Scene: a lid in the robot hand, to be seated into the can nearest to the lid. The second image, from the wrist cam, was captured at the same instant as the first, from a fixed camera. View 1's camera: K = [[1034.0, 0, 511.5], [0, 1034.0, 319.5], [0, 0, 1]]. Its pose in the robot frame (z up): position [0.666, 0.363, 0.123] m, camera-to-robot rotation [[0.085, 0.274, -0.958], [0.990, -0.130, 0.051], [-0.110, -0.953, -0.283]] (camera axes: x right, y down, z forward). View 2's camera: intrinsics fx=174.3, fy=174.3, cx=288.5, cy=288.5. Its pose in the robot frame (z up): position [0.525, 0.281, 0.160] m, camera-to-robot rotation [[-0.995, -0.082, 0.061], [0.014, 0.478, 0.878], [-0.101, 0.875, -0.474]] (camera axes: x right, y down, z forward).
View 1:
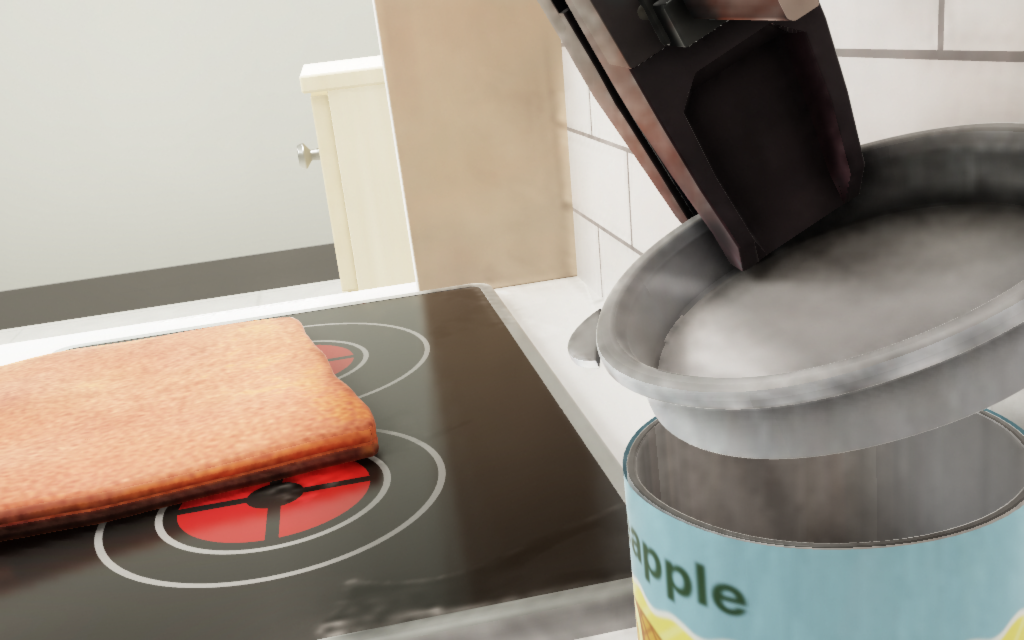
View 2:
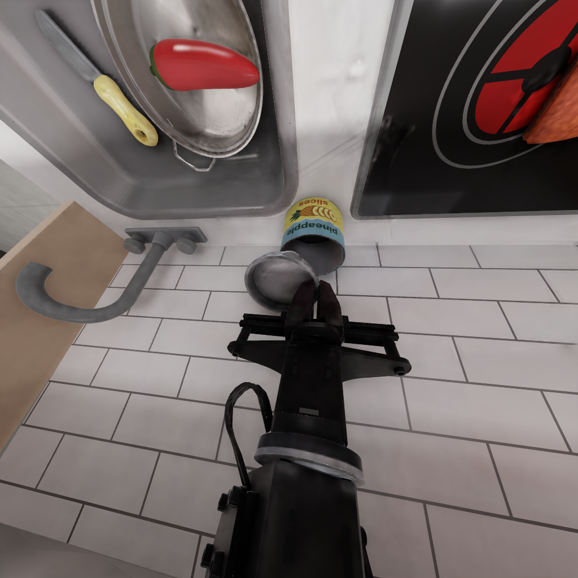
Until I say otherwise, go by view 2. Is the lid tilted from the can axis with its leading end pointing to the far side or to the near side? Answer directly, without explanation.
far side

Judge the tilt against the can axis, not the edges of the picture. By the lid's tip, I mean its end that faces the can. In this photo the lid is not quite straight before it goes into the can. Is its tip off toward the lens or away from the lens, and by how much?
Away from the lens, 19°

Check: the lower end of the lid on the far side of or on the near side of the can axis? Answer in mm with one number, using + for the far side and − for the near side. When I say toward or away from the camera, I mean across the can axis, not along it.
-3

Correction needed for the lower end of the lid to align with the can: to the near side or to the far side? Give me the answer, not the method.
far side
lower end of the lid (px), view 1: [860, 320]
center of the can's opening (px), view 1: [822, 450]
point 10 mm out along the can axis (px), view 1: [820, 393]
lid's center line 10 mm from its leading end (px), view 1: [837, 255]
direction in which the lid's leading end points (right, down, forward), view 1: [0.42, 0.84, 0.35]
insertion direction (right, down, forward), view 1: [0.11, 0.95, 0.28]
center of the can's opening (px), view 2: [311, 258]
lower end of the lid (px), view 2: [283, 280]
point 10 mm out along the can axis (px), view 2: [310, 266]
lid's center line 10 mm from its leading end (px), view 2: [281, 287]
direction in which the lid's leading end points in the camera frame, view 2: [0.17, -0.66, 0.73]
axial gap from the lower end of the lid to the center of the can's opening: 29 mm
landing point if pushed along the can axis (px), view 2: [287, 254]
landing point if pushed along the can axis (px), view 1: [864, 521]
